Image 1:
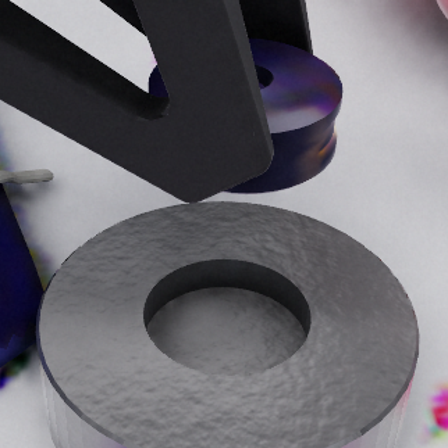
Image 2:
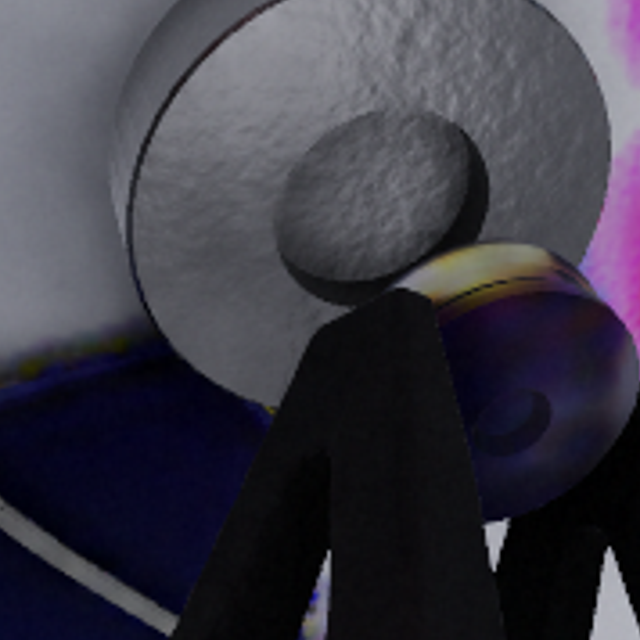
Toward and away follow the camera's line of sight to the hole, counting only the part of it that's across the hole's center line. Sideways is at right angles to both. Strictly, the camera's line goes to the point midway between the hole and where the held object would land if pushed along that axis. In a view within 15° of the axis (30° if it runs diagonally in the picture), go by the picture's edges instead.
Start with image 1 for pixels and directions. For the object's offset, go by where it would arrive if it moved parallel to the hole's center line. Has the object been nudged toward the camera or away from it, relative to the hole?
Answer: Away from it
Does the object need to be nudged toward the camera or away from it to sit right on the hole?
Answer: Toward it
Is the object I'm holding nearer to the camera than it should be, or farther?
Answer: It's farther than it should be.
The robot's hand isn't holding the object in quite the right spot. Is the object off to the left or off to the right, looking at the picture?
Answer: It's off to the right.
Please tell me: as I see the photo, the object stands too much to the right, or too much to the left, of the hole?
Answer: Too much to the right
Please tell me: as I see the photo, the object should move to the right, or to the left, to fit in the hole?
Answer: To the left
